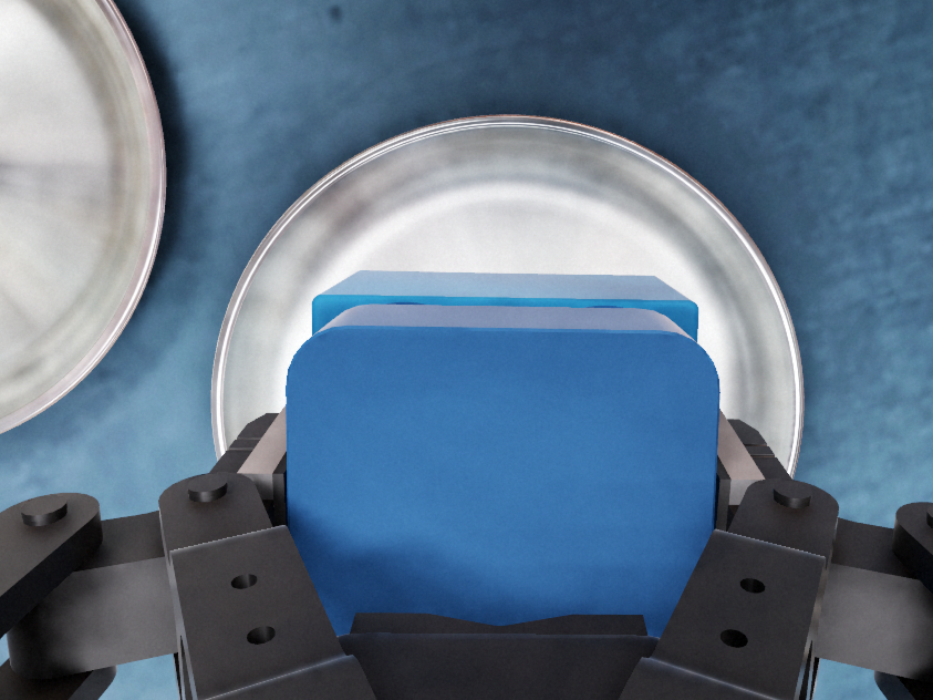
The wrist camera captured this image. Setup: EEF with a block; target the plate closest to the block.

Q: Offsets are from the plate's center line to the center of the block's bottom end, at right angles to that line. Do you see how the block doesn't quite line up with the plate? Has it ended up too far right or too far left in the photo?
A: It's ended up too far left.
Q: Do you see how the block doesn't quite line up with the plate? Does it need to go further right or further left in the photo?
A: It needs to go further right.
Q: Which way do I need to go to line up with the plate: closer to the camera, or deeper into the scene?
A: Deeper into the scene.
